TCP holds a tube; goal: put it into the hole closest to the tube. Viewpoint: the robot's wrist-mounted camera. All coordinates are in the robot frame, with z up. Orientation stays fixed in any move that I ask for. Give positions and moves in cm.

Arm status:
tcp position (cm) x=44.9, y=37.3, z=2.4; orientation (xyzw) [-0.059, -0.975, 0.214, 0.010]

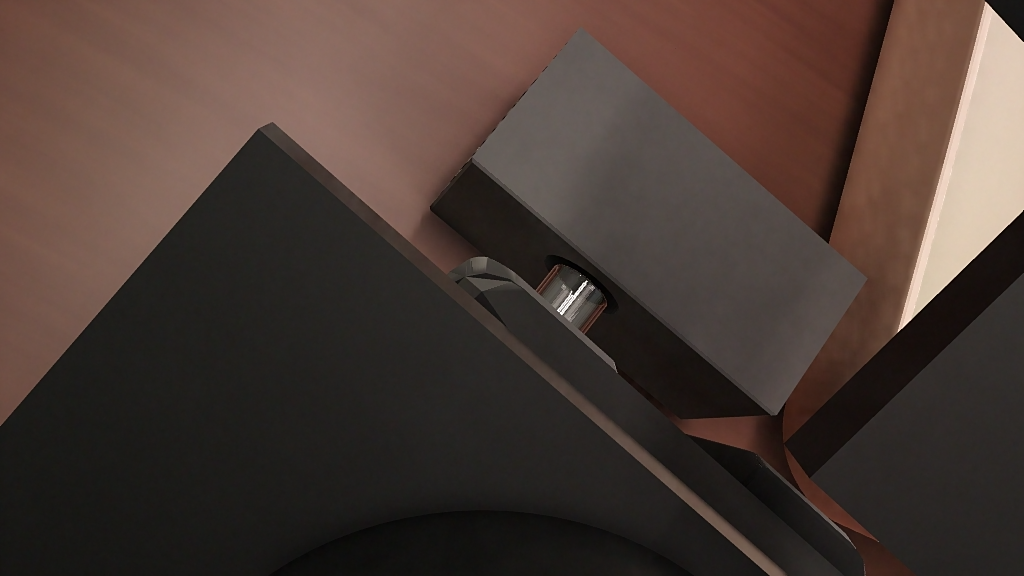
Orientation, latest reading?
[-0.059, -0.975, 0.214, 0.010]
